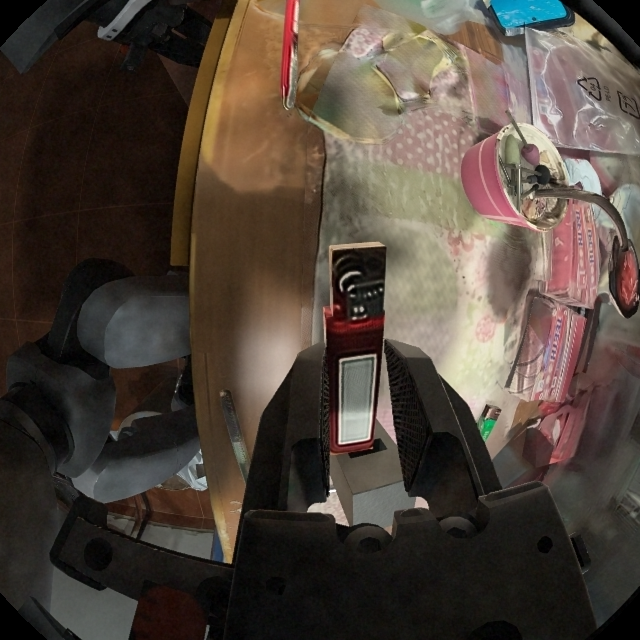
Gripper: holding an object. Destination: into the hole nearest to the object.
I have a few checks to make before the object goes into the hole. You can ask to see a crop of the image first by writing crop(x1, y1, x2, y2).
crop(220, 300, 520, 600)
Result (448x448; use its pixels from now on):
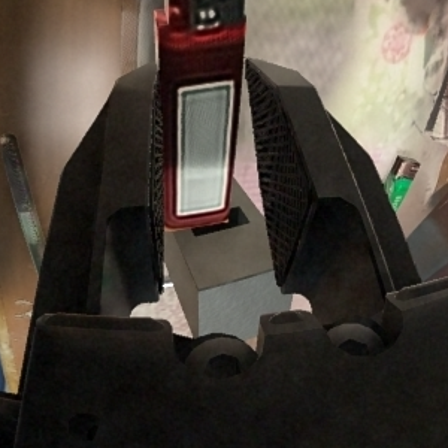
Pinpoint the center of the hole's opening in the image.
(217, 221)
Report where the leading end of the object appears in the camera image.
(194, 217)
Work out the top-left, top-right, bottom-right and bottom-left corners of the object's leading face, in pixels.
(161, 208), (221, 201), (228, 224), (165, 233)
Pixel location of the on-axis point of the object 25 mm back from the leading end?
(195, 157)
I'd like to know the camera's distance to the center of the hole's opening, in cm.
14.9 cm
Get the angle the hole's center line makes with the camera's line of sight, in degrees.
51
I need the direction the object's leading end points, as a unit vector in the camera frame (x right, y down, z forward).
[0.06, 0.90, 0.43]
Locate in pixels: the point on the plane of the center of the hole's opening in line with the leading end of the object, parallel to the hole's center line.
(195, 243)
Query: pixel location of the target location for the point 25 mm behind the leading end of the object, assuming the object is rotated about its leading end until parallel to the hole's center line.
(191, 146)
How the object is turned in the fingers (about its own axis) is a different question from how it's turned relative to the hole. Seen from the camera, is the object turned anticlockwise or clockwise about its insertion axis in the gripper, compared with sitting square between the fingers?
Anticlockwise
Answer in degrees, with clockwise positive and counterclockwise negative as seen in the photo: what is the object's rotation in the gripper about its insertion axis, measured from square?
-7°
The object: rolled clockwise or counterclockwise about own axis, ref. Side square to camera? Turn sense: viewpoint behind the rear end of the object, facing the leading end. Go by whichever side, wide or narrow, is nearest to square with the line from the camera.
counterclockwise
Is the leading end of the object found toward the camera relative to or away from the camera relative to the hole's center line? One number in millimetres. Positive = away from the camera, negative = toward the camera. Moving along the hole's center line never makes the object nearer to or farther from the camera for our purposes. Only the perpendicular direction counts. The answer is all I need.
-11.1
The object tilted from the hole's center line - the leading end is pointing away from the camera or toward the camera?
away
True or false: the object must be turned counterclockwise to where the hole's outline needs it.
True
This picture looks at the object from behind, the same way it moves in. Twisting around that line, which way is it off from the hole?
Clockwise.
